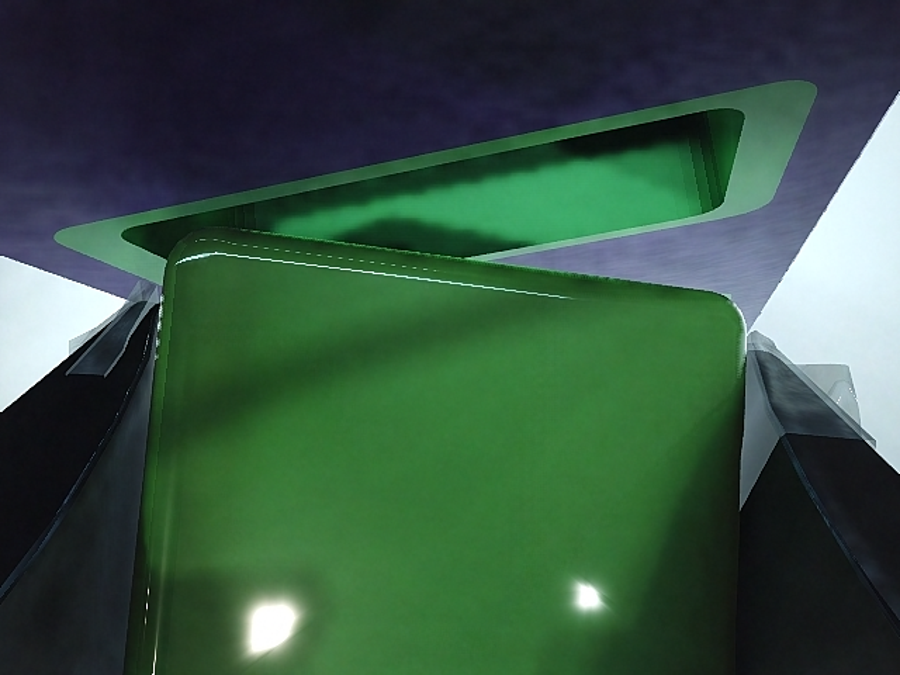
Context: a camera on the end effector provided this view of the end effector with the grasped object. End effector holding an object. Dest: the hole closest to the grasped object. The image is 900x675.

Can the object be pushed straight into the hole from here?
Not yet. Tilt the object's tail end 11° to the right and 4° nearer to the camera, pivoting on its leading end. Roll it 31° anticlockwise, as seen from its tail end. Then slide it straight in.

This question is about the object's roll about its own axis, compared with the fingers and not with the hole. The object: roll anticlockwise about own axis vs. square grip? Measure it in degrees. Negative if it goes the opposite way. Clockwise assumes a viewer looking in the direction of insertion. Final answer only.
-15

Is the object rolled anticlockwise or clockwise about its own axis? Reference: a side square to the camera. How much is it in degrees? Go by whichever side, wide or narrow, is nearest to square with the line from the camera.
clockwise, 18°

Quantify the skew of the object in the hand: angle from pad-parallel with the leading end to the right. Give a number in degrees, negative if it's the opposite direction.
0

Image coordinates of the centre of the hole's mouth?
(443, 220)

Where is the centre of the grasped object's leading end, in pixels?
(448, 279)

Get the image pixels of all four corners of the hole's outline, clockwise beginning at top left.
(106, 231), (748, 102), (721, 211), (247, 297)

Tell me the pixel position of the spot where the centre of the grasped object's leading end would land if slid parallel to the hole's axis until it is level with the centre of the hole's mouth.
(441, 223)
